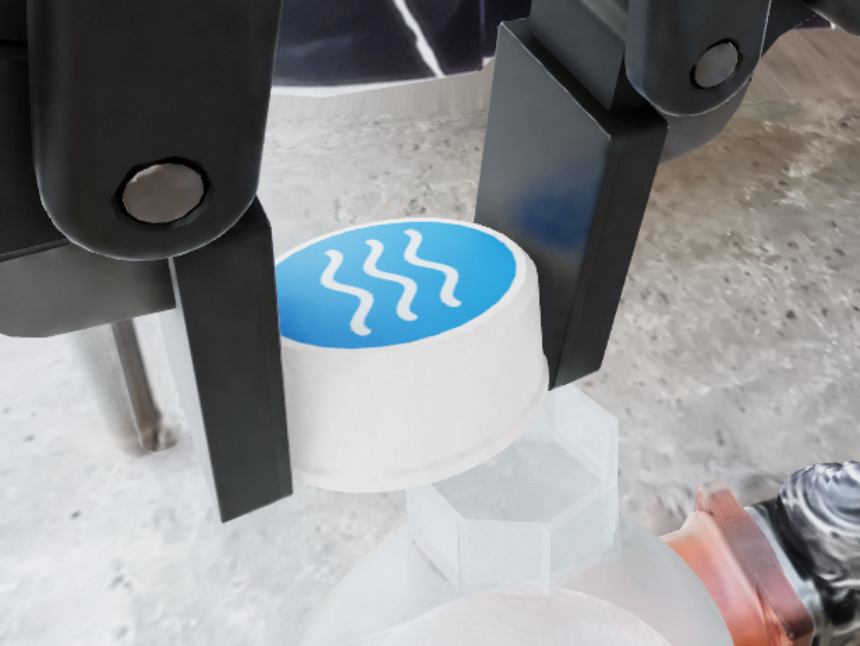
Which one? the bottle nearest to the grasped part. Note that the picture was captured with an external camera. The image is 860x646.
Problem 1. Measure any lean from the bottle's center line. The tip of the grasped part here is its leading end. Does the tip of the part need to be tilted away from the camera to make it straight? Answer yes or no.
yes
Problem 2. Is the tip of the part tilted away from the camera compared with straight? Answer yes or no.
no
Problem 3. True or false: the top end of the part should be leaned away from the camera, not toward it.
False
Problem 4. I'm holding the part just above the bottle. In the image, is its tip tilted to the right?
Yes
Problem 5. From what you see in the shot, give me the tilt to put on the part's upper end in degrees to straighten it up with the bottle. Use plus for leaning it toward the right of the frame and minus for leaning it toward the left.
3°
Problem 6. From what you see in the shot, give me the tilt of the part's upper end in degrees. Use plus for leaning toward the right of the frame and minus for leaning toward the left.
-3°
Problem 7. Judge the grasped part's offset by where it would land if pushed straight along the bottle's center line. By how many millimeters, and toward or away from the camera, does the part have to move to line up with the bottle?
1.4 mm away from the camera.
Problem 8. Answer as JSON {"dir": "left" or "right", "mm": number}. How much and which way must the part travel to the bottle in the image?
{"dir": "right", "mm": 12.3}
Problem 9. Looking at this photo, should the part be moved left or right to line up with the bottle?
It should be moved right.
